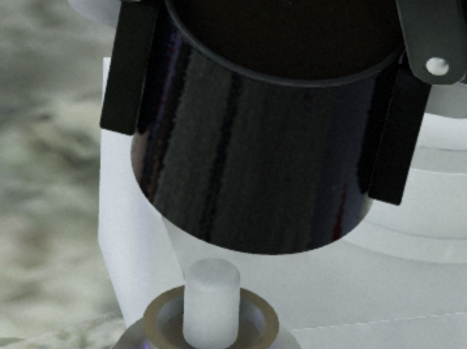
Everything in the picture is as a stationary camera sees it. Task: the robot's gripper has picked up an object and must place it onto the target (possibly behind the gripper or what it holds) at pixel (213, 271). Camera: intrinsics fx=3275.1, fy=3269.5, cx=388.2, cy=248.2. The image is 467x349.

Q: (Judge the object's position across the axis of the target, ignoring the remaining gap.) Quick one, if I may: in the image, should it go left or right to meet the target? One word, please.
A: left

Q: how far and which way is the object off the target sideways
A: 7.3 mm right

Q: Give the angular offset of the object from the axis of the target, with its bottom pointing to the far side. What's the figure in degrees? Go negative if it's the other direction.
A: 9

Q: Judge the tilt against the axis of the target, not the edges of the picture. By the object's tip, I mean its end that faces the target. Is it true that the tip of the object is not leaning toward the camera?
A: Yes

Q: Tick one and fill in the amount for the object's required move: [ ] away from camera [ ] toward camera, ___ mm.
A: Away from camera, 7.1 mm

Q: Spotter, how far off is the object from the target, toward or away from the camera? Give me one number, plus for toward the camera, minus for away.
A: +7.1 mm
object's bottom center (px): x=254, y=165
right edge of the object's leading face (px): x=377, y=182
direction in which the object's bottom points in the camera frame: [-0.18, 0.69, 0.70]
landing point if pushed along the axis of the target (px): x=246, y=292
